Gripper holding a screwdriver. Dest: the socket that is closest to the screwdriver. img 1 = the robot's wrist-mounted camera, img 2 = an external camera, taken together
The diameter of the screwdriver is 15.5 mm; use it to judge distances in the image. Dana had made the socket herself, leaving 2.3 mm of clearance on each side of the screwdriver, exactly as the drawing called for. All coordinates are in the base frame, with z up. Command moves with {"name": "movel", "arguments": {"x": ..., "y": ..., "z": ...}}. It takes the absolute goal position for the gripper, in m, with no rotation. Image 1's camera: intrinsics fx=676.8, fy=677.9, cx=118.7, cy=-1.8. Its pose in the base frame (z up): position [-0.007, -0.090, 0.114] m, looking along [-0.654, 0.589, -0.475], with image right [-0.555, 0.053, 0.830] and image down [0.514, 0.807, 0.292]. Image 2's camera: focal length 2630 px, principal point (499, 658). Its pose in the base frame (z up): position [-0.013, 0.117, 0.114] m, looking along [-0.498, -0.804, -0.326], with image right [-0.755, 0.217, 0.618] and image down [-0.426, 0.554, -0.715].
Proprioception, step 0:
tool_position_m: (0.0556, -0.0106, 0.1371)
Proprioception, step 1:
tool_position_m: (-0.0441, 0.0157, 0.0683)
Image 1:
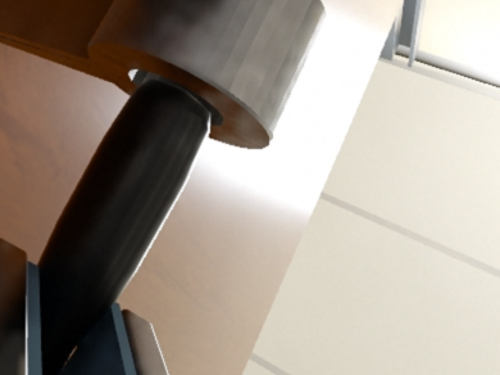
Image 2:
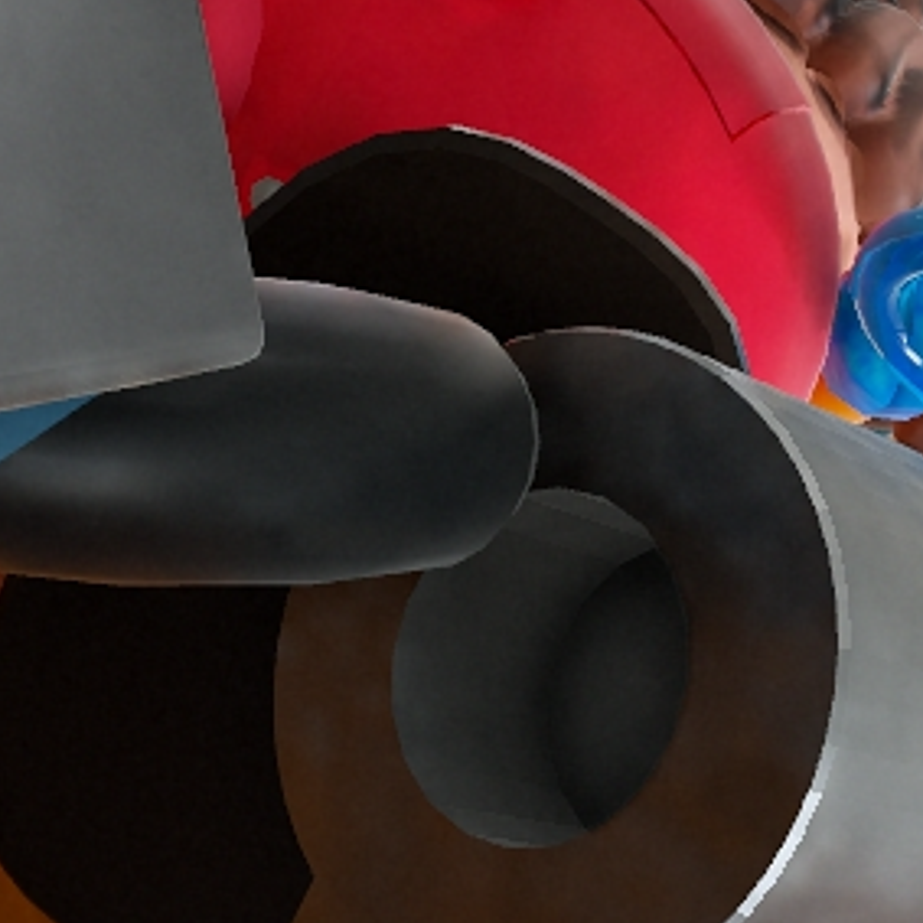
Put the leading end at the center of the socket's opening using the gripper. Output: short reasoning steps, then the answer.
Now at (-0.0441, 0.0157, 0.0683)
Move by (-0.0068, 0.0106, -0.0056)
x: -0.0441 - 0.0068 = -0.0509
y: 0.0157 + 0.0106 = 0.0263
z: 0.0683 - 0.0056 = 0.0627
Answer: {"name": "movel", "arguments": {"x": -0.0509, "y": 0.0263, "z": 0.0627}}
